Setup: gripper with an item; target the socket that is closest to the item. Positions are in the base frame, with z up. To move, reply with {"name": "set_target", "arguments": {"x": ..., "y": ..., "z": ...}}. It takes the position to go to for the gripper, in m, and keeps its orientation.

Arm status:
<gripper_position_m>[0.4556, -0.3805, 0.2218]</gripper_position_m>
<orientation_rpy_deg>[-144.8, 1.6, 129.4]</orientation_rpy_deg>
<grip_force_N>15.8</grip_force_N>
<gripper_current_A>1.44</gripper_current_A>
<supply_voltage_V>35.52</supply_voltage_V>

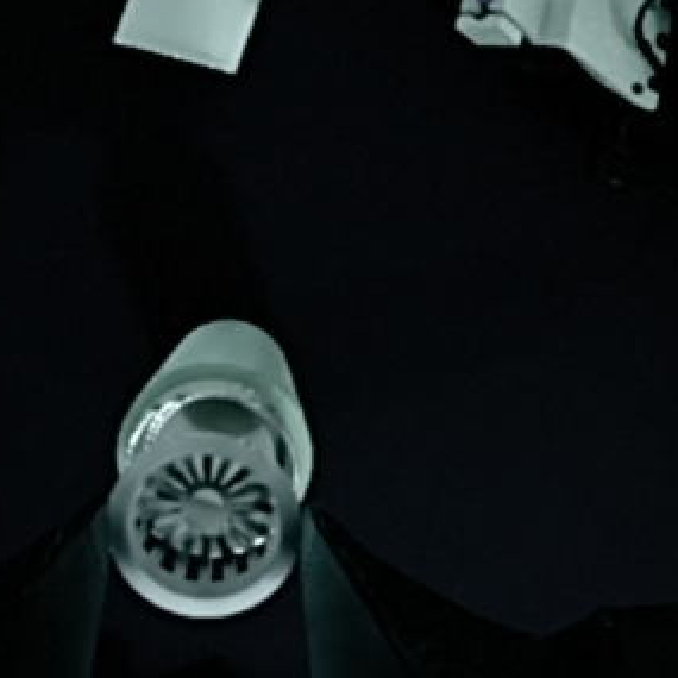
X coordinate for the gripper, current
0.4556 m

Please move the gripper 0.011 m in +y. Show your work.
Now at [0.4556, -0.3805, 0.2218]
Move by [0.0000, 0.0110, 0.0000]
x: 0.4556 + 0.0000 = 0.4556
y: -0.3805 + 0.0110 = -0.3695
z: 0.2218 + 0.0000 = 0.2218
Final answer: {"name": "set_target", "arguments": {"x": 0.4556, "y": -0.3695, "z": 0.2218}}
